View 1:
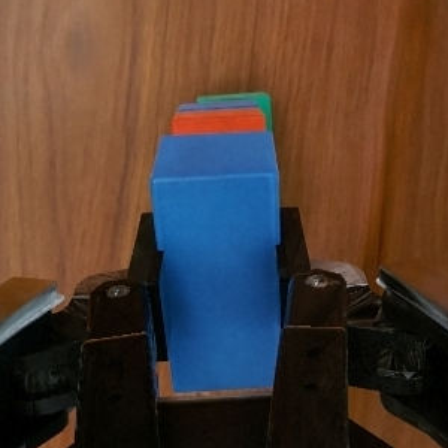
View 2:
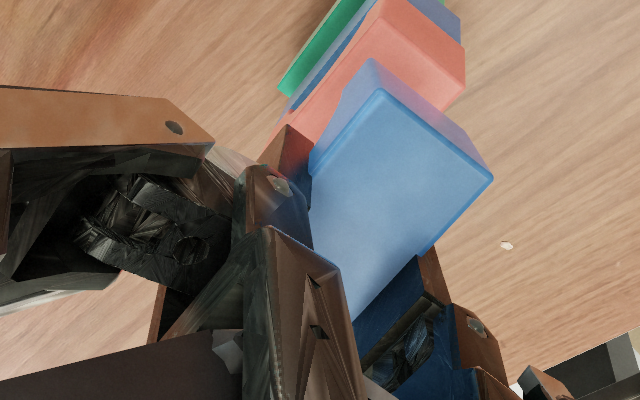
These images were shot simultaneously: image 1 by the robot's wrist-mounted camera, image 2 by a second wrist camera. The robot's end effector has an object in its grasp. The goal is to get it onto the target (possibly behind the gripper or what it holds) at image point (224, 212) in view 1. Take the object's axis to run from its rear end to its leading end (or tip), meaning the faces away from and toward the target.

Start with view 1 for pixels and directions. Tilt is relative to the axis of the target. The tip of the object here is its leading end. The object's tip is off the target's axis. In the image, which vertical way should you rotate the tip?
Down

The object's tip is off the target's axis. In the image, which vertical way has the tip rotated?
Up

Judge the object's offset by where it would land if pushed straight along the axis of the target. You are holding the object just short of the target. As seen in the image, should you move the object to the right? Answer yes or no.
Yes

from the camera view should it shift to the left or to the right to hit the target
to the right

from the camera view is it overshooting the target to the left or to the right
to the left
